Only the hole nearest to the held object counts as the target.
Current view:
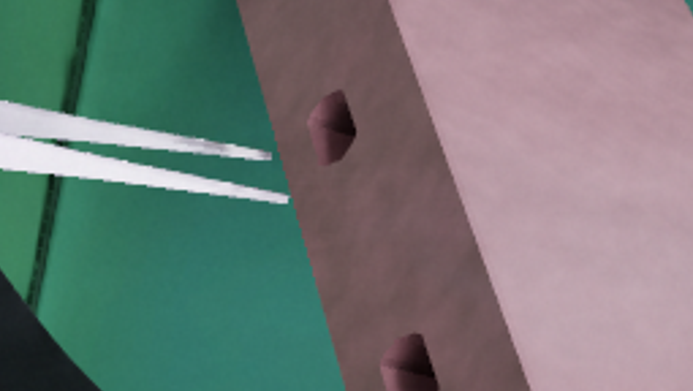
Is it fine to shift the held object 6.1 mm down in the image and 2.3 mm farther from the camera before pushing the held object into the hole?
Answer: No. That move goes the wrong way. Tilt the held object's rear end 5 degrees up in the image and 5 degrees farther from the camera, pivoting on its leading end. Shift the held object 6.1 mm up in the image and 2.3 mm farther from the camera. Then guide it straight in.

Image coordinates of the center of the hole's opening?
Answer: (331, 128)

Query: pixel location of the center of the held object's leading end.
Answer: (277, 177)

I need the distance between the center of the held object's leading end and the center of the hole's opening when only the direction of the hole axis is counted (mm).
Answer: 6.6 mm

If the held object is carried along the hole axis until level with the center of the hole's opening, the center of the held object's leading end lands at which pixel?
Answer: (331, 191)
